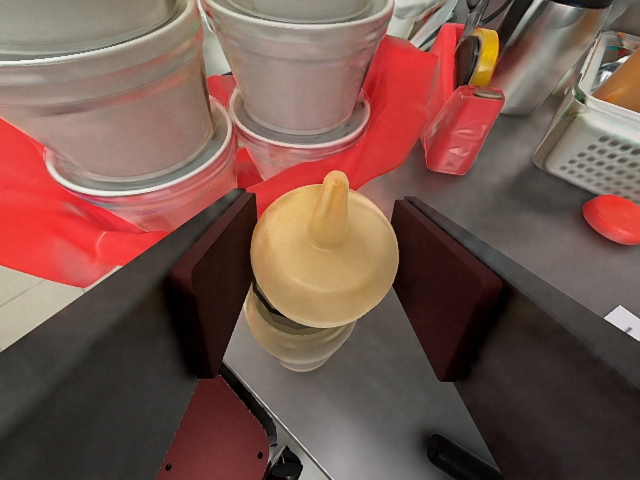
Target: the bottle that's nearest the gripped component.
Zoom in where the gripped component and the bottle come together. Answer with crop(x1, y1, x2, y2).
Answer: crop(160, 90, 460, 390)
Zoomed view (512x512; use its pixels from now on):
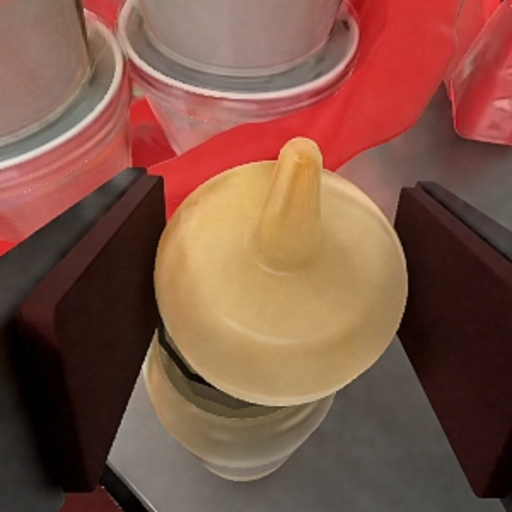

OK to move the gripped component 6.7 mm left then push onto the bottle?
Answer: No. Swing the gripped component's rear end 5.6° away from the camera, pivoting on its leading end. Then make that move, and slide it straight on.

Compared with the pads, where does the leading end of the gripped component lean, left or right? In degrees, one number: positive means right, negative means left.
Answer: 0.6

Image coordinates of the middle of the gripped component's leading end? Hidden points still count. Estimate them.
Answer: [277, 290]

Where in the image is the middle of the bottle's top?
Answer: [243, 304]

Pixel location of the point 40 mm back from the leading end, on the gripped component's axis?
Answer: [301, 155]

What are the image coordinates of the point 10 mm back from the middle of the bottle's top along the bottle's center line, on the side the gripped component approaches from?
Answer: [243, 282]

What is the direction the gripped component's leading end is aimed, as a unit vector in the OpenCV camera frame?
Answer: [-0.05, 0.43, 0.90]

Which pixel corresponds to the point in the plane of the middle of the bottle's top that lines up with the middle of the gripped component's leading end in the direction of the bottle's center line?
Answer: [275, 306]

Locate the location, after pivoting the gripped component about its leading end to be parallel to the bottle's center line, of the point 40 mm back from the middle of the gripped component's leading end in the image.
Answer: [301, 128]
